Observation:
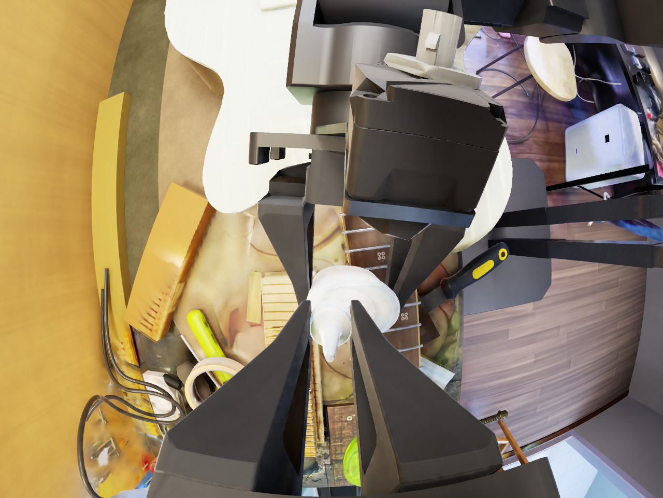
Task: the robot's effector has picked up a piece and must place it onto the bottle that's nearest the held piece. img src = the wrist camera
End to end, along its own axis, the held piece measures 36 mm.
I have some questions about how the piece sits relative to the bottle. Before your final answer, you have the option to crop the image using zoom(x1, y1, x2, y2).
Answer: zoom(250, 250, 390, 390)
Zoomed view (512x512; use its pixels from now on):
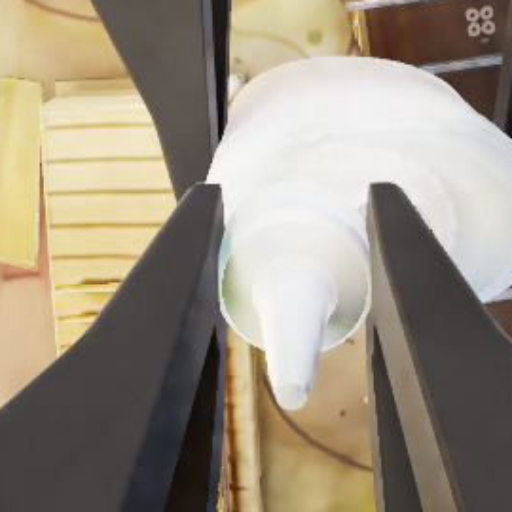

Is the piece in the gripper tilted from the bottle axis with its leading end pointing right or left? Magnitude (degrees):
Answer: right, 1 degree

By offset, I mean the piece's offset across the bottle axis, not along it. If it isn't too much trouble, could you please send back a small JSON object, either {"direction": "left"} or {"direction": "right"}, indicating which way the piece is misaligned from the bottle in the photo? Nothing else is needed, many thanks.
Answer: {"direction": "left"}

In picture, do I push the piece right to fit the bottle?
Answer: Yes

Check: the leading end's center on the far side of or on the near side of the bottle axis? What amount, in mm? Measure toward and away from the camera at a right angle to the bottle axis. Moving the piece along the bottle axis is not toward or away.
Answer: near side, 2.0 mm

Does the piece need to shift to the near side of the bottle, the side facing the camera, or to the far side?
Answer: far

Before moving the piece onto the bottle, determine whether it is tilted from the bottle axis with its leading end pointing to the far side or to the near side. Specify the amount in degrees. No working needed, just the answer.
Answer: near side, 3 degrees

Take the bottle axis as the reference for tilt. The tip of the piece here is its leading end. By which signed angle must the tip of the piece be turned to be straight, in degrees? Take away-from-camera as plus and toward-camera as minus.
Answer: +3°

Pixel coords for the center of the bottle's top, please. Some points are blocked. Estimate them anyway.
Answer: (384, 249)

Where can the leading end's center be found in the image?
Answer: (295, 252)

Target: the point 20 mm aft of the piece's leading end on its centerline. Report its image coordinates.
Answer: (293, 322)

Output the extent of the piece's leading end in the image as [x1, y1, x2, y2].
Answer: [220, 180, 370, 320]

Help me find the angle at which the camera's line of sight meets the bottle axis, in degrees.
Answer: 16 degrees

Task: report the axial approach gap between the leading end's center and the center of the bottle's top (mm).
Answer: 2.9 mm

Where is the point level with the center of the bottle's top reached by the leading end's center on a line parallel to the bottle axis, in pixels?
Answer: (295, 245)

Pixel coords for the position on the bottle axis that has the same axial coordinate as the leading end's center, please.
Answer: (386, 256)
